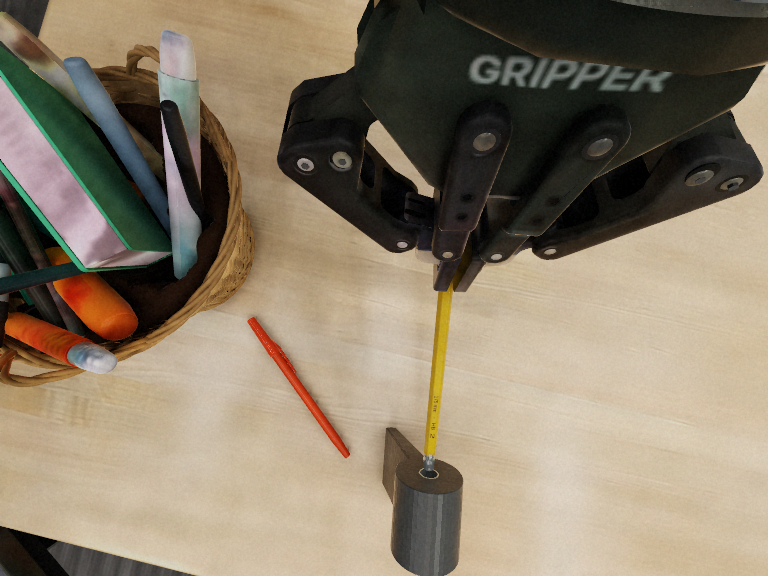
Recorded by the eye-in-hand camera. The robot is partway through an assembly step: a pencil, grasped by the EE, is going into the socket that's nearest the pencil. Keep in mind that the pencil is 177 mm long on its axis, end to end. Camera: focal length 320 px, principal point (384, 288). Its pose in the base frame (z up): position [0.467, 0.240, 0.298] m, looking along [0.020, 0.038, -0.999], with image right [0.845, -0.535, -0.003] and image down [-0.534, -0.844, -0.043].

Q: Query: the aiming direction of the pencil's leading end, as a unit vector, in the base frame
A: [-0.52, -0.77, -0.36]
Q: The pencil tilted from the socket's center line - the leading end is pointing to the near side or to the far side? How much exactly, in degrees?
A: 21 deg to the far side
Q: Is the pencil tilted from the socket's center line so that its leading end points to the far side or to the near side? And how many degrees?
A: 21 deg to the far side
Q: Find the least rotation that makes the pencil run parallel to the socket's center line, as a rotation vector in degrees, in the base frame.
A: [-17, 13, -2]
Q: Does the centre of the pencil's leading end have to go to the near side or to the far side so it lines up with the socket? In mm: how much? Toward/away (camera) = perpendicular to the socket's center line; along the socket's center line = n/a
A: 0.5 mm to the far side
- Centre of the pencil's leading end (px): (428, 466)
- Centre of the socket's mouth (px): (428, 473)
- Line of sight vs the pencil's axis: 43 deg
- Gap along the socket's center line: 4.7 mm
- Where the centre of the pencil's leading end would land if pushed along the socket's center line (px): (428, 473)
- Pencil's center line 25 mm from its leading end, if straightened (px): (430, 428)
